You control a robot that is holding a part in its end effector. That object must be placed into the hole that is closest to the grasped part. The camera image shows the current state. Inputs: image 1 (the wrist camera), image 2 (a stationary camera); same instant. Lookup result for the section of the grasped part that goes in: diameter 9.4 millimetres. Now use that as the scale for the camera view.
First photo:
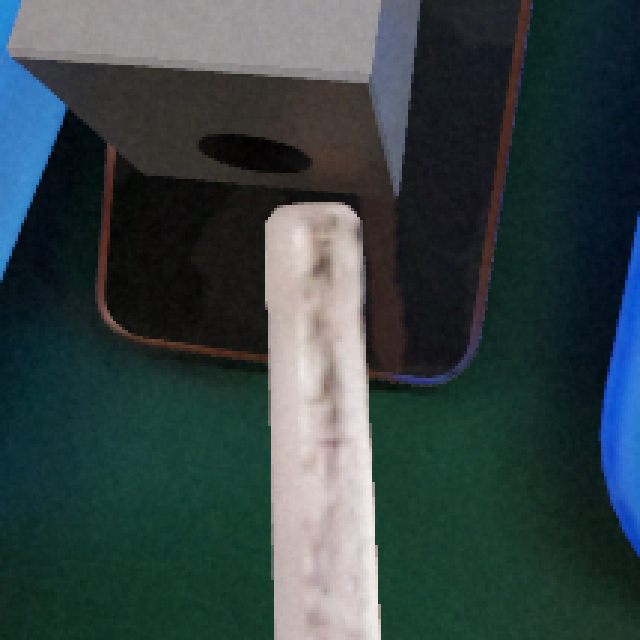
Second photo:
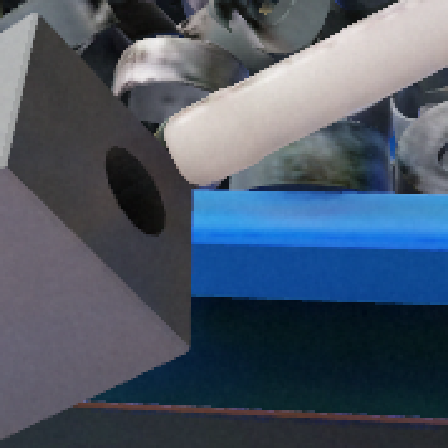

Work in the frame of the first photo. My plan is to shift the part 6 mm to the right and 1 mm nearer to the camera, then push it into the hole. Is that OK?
Not yet. That move goes the wrong way. Tilt the part's tail end 11 deg to the left and 6 deg nearer to the camera, pivoting on its leading end. Shift the part 6 mm to the left and 1 mm nearer to the camera. Then slide it straight in.
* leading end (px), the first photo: x=312, y=207
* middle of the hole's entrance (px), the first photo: x=254, y=154
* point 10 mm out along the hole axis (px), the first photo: x=235, y=260
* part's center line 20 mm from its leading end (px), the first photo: x=319, y=437
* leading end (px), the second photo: x=177, y=156
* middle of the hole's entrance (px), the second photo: x=135, y=190
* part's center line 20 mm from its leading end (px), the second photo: x=334, y=78
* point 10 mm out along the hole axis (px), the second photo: x=207, y=151
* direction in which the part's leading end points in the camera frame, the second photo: [-0.85, 0.46, 0.23]
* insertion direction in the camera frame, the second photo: [-0.76, 0.49, 0.43]
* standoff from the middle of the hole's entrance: 4 mm
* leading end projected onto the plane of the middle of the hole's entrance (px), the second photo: x=150, y=171
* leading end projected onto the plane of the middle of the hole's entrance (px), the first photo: x=318, y=168
